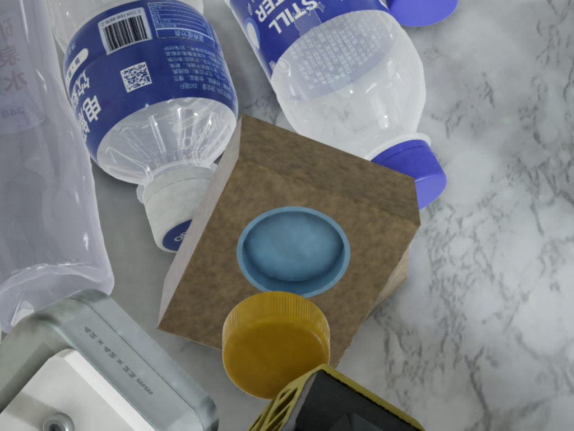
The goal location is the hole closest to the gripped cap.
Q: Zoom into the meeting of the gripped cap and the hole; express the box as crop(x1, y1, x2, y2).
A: crop(130, 80, 450, 400)
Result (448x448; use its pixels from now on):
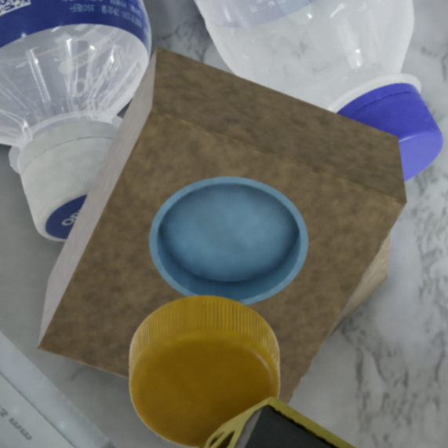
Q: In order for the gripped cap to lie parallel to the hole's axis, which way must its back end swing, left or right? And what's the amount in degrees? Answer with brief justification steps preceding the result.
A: Leading end at (204, 356)
10 mm back along its center line: (204, 386)
If it were straight, that would be at (203, 389)
The difference has a component of 1.2 px right
At about 5.07 px/mm, that's 1.2 / 5.07 = 0.2 mm
Its back end leans asin(0.2 / 10) = 1° that way, so its leading end points left
So: Left, 1°
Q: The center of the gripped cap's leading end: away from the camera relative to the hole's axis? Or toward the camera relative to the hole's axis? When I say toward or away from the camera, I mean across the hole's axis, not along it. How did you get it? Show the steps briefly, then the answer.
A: Leading end at (204, 356), hole at (228, 243)
Gap along the axis ≈ 47.6 mm
Pushed straight in, it lands at (208, 221)
Its miss has a component of 21.0 px toward the camera
Scale that way ≈ 3.63 px/mm
Offset = 21.0 / 3.63 = 5.8 mm
So: Toward
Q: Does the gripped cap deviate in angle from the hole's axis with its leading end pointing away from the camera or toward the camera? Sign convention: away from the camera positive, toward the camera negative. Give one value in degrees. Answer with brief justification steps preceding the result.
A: If it were straight, the gripped cap would be seen about 39° from end-on
It's seen about 36° from end-on
Its back end leans 39 - 36 = 3° toward the camera, so its leading end points away from the camera
So: 3
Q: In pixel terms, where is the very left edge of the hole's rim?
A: (156, 241)
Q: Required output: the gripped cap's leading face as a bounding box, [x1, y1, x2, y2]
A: [129, 294, 279, 416]
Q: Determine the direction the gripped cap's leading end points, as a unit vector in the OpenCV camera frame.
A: [-0.01, -0.51, 0.86]
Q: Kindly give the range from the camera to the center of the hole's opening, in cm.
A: 39.8 cm
